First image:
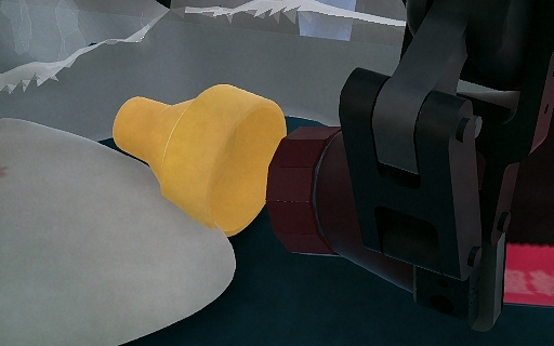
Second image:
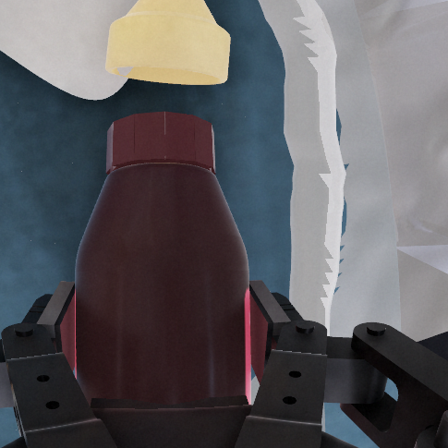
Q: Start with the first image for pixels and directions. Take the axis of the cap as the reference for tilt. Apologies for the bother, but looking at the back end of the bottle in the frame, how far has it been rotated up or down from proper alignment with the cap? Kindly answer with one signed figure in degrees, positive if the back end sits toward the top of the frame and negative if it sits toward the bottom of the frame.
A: +16°
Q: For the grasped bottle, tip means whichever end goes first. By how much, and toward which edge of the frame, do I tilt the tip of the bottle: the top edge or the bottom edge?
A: 16° toward the top edge
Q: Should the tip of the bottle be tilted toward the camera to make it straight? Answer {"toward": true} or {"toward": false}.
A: {"toward": true}
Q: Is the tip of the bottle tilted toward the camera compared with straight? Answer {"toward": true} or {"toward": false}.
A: {"toward": false}
